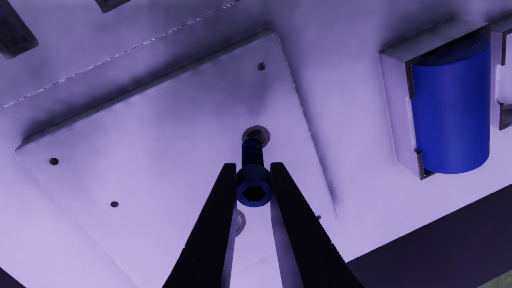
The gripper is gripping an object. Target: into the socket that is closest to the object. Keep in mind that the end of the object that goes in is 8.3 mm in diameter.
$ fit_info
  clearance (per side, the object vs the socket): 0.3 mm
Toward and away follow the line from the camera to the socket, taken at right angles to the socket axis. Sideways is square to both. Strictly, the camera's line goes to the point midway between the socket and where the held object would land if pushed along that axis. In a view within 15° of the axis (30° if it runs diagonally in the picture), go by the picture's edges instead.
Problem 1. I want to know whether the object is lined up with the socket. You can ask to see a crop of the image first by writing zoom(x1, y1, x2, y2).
zoom(190, 110, 300, 220)
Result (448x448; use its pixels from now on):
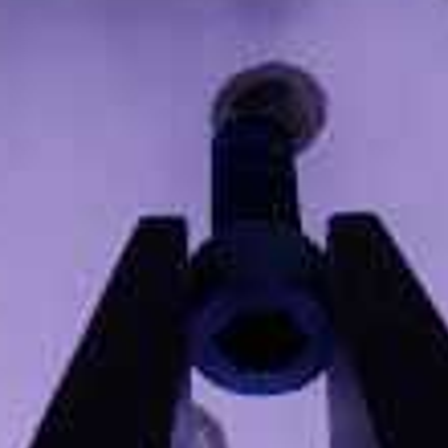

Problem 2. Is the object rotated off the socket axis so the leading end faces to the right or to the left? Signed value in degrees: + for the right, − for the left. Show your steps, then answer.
Leading end at (251, 144)
20 mm back along its center line: (253, 275)
If it were straight, that would be at (304, 251)
The difference has a component of 56.2 px to the left
At about 11.71 px/mm, that's 56.2 / 11.71 = 4.8 mm
Its rear end leans asin(4.8 / 20) = 14° that way, so its leading end points to the right
So: 14

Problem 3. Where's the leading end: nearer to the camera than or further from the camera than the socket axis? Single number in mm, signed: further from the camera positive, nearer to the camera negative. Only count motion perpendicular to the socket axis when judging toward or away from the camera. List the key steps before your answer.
Leading end at (251, 144), socket at (269, 115)
Gap along the axis ≈ 13.6 mm
Pushed straight in, it lands at (223, 87)
Its miss has a component of 45.8 px nearer to the camera
Scale that way ≈ 8.12 px/mm
Offset = 45.8 / 8.12 = 5.6 mm
So: -5.6

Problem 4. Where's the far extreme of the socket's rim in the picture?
(284, 146)

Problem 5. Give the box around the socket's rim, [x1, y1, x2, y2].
[229, 78, 308, 151]

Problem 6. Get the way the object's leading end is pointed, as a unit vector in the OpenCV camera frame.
[-0.02, -0.56, 0.83]

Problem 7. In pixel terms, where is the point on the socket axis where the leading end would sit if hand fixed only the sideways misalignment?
(300, 174)
